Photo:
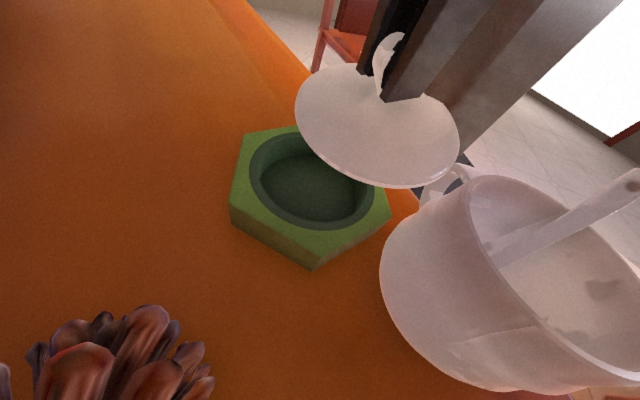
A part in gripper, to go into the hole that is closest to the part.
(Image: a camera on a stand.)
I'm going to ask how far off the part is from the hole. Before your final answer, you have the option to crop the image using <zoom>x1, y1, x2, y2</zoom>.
<zoom>220, 70, 510, 360</zoom>
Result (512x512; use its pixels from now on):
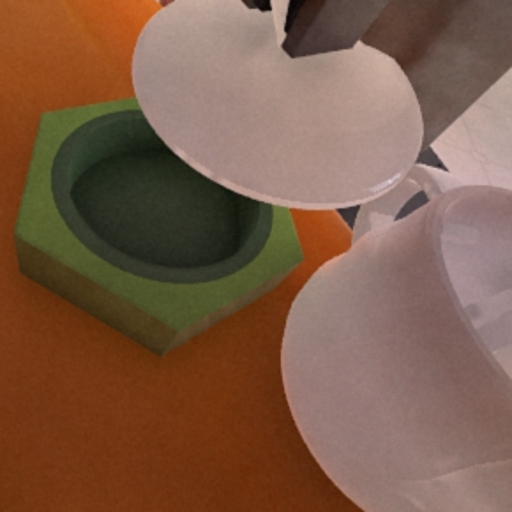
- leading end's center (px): (277, 87)
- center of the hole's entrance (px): (169, 182)
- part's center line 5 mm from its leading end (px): (285, 71)
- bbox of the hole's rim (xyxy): [67, 118, 259, 268]
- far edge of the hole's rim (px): (196, 129)
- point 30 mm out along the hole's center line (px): (190, 121)
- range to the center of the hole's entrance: 14.5 cm
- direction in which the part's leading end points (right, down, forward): [-0.16, 0.47, 0.87]
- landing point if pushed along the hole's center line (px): (208, 215)
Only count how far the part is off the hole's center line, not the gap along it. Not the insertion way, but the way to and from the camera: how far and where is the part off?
7.6 mm too close to the camera
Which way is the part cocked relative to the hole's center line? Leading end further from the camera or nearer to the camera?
further
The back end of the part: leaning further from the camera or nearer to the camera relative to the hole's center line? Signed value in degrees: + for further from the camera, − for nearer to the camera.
-9
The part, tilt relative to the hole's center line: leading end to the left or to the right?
right
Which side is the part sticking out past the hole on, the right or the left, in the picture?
right
